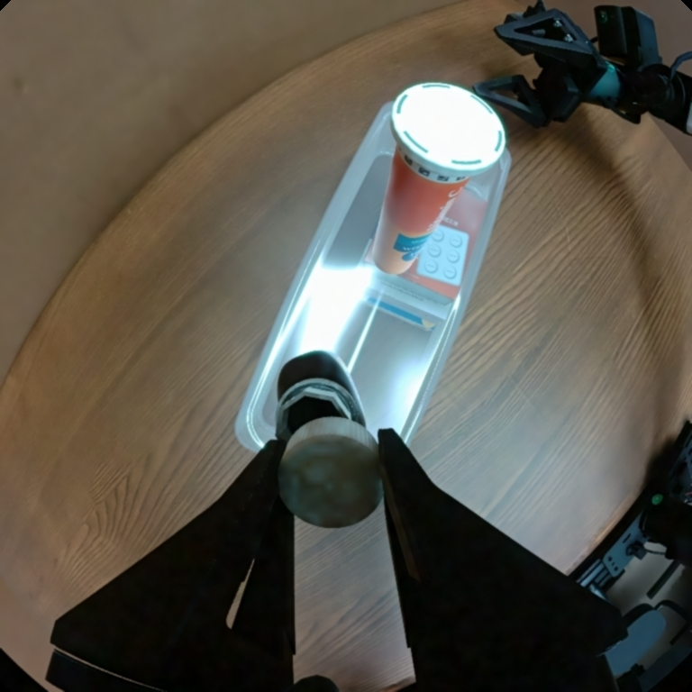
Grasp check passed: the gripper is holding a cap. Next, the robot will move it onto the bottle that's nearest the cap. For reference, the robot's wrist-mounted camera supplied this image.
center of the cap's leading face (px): (333, 462)
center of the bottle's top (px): (312, 429)
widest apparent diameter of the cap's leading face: 97 px
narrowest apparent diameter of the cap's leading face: 86 px
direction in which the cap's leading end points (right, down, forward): [0.01, -0.07, 1.00]

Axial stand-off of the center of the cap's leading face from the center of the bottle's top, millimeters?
Unclear when looking along the axis: about 2 to 13 mm. A side view would help.
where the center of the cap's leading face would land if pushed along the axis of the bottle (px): (333, 458)

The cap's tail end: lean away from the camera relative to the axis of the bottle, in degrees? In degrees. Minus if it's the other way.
6

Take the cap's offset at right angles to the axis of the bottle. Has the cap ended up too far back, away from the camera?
Yes

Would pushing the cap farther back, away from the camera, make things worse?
Yes
